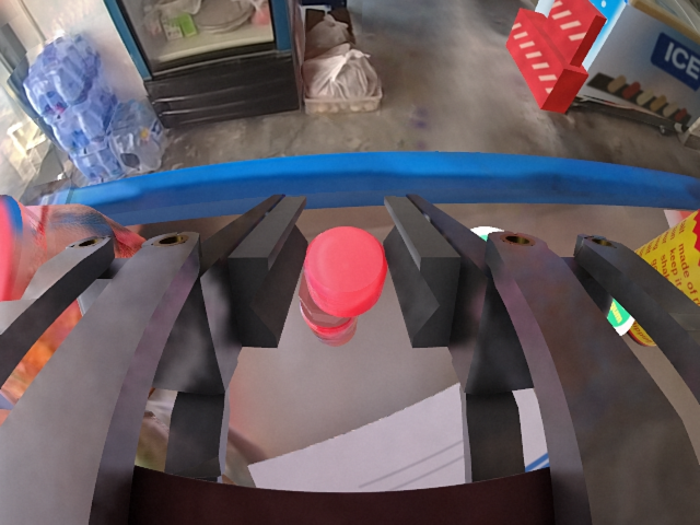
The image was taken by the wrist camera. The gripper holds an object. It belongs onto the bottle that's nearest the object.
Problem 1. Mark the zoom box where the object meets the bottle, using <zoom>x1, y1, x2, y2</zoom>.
<zoom>290, 210, 450, 370</zoom>
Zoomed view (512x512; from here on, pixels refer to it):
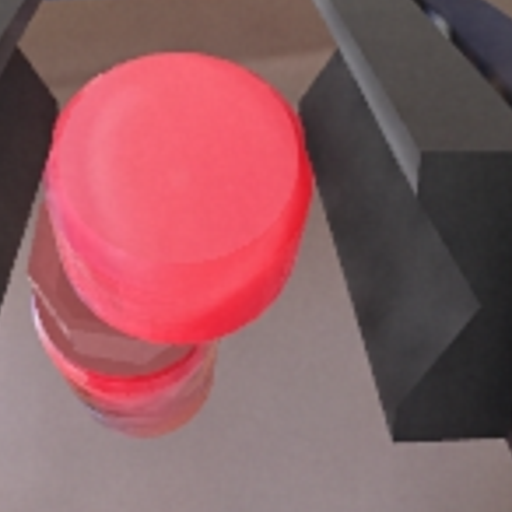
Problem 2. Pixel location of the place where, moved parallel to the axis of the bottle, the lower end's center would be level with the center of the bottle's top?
(178, 250)
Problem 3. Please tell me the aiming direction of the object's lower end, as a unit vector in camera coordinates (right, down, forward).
[-0.01, 0.47, 0.88]
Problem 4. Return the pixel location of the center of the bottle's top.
(117, 250)
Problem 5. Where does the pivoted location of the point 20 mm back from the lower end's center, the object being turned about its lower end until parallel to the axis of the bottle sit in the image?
(177, 172)
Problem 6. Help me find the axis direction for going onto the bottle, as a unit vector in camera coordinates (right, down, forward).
[-0.01, 0.35, 0.94]
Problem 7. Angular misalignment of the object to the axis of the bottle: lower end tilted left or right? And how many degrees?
Left, 1°
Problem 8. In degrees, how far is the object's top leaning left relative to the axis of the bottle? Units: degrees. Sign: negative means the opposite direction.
-1
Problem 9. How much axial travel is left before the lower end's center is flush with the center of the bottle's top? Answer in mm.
8.5 mm
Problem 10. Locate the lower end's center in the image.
(178, 230)
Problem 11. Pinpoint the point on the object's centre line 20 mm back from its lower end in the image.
(178, 149)
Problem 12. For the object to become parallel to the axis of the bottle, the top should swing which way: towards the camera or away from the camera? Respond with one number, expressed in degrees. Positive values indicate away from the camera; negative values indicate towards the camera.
-7
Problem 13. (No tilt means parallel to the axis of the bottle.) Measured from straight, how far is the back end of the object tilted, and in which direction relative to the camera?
7°, away from the camera
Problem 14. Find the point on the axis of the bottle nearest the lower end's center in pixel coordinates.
(113, 230)
